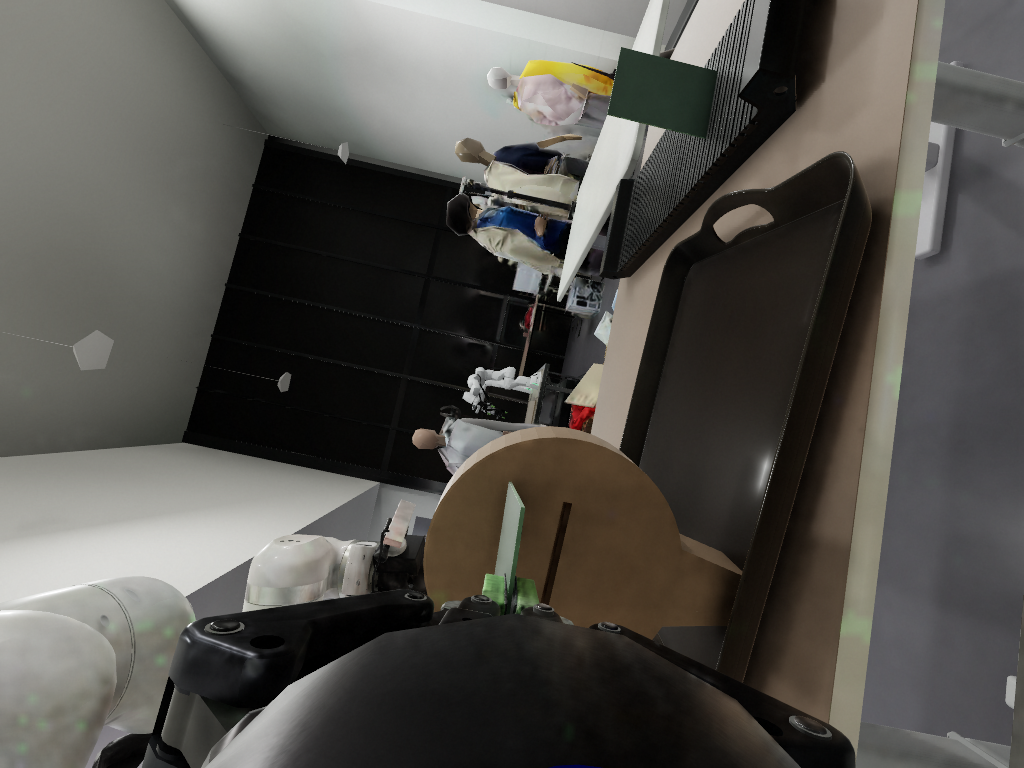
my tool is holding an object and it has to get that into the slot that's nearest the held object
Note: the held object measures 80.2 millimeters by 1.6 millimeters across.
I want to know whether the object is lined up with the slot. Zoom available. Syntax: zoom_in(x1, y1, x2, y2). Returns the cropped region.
zoom_in(340, 360, 620, 640)
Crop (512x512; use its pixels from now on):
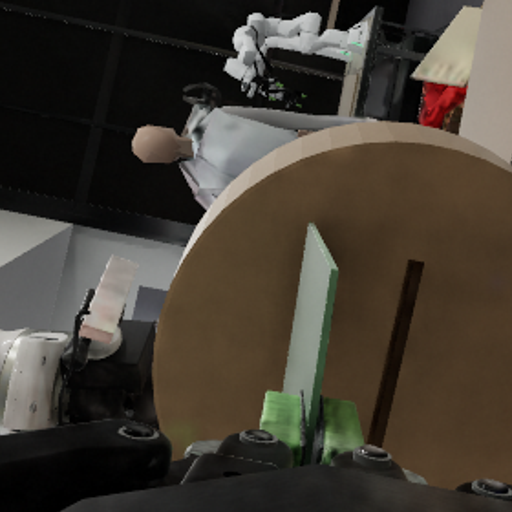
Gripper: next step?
Tilt the object's back end 3° to the left and 14° away from the viewer, pivoting on its leading end. Roll it 3° clockwise, as seen from its back end. Move the object 32 mm to the right and 21 mm away from the viewer. Then guide it straight in.
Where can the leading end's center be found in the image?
[292, 344]
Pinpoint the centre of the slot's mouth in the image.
[390, 375]
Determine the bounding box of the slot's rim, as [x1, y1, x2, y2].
[356, 259, 424, 489]
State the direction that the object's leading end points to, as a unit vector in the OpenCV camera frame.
[-0.04, 0.15, 0.99]
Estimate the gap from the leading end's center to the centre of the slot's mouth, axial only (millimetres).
12 mm
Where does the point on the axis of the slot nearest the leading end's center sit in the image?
[394, 394]
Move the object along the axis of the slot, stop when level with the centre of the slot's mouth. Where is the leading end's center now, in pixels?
[292, 328]
